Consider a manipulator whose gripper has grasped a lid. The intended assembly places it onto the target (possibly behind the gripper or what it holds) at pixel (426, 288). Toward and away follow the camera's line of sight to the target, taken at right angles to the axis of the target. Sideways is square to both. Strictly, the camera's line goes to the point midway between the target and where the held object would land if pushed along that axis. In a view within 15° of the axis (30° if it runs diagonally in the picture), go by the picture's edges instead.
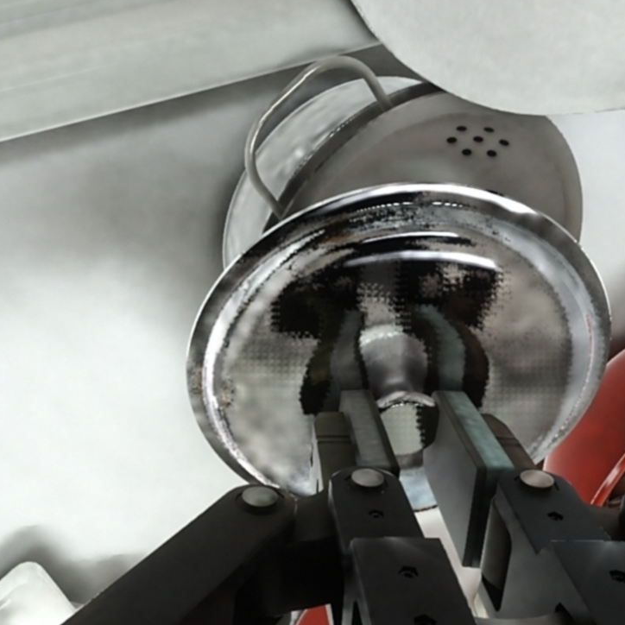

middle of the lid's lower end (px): (391, 377)
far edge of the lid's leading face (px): (502, 482)
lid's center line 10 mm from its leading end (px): (398, 404)
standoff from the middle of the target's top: 25 mm
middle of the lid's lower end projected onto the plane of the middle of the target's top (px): (341, 328)
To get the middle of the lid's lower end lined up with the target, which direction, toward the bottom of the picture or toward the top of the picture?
up
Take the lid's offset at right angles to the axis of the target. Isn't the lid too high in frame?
No
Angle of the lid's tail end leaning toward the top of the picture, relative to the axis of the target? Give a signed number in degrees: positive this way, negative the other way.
-18.2
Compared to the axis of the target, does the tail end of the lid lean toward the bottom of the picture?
yes
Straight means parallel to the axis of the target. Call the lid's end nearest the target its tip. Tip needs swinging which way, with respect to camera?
Toward the camera.
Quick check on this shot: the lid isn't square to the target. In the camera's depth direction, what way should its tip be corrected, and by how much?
Toward the camera, 13.4°
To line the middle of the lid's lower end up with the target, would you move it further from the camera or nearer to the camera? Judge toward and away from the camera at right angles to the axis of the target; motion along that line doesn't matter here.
further
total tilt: 22.5°
